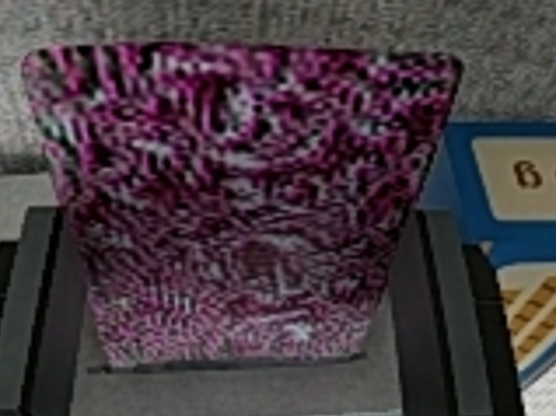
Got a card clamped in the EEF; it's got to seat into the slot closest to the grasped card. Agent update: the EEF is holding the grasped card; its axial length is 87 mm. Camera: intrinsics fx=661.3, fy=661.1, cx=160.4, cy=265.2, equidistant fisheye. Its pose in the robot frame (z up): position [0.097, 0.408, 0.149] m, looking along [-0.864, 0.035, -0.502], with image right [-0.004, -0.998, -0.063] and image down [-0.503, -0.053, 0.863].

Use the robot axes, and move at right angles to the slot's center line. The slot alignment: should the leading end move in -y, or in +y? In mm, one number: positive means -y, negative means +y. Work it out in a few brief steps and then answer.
Move right ≈ -1.8 mm, along [0.08, -1.00, 0.00]
Move away from the camera ≈ 0.1 mm, along [0.00, 0.00, -1.00]
y: -1.8 × -1.0 + 0.1 × 0.0 = 1.8 mm
Answer: -1.8

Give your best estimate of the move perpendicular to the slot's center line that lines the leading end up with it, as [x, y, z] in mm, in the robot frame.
[-0.2, 1.8, -0.1]

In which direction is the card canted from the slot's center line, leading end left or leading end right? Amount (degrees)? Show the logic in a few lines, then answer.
Leading end at (235,360)
50 mm back along its center line: (240,227)
If it were straight, that would be at (239,241)
The difference has a component of 1.4 px right
At about 6.17 px/mm, that's 1.4 / 6.17 = 0.2 mm
Its rear end leans asin(0.2 / 50) = 0° that way
Answer: 0 degrees

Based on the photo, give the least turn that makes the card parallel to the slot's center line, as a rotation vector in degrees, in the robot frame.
[0, -3, 0]

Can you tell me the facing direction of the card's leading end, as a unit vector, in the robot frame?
[-1.00, -0.08, 0.05]

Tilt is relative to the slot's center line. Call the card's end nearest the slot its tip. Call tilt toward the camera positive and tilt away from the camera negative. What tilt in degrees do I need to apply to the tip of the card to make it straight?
-3°

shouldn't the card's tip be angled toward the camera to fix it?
no

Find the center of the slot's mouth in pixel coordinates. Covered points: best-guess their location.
(227,362)

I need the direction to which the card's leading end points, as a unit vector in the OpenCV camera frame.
[0.08, 0.55, 0.83]

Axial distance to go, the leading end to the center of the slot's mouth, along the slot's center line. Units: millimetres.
2.0 mm

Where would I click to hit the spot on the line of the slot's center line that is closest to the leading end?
(227,359)

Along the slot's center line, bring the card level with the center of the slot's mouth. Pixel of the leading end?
(235,363)
